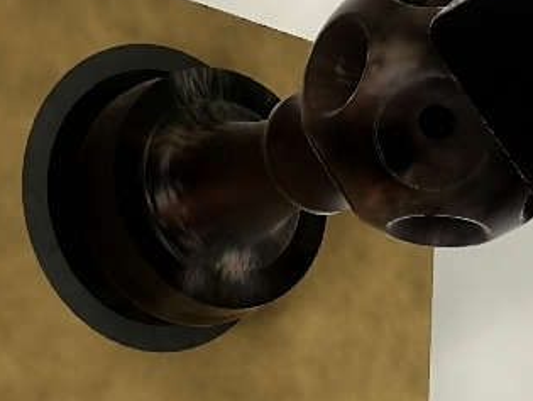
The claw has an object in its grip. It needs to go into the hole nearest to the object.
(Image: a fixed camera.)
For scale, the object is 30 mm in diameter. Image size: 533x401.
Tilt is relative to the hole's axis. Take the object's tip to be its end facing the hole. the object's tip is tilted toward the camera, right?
no
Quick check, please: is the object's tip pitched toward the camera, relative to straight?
No
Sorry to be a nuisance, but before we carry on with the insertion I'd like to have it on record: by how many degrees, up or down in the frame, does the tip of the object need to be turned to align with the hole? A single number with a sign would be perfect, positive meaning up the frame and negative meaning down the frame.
+7°
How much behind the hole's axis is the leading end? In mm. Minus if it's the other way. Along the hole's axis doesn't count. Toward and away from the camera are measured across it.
0.8
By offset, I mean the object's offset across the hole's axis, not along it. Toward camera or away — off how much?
0.8 mm away from the camera.
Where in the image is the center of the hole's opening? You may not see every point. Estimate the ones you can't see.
(162, 197)
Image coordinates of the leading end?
(187, 203)
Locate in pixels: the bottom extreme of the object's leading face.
(221, 324)
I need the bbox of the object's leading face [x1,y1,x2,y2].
[72, 82, 291, 326]
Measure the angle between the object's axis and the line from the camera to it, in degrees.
32 degrees
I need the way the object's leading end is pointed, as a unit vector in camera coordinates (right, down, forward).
[-0.57, 0.19, 0.80]
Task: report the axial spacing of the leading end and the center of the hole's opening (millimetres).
3.8 mm
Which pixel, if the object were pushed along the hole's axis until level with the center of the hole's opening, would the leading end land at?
(169, 206)
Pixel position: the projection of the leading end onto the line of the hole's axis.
(180, 193)
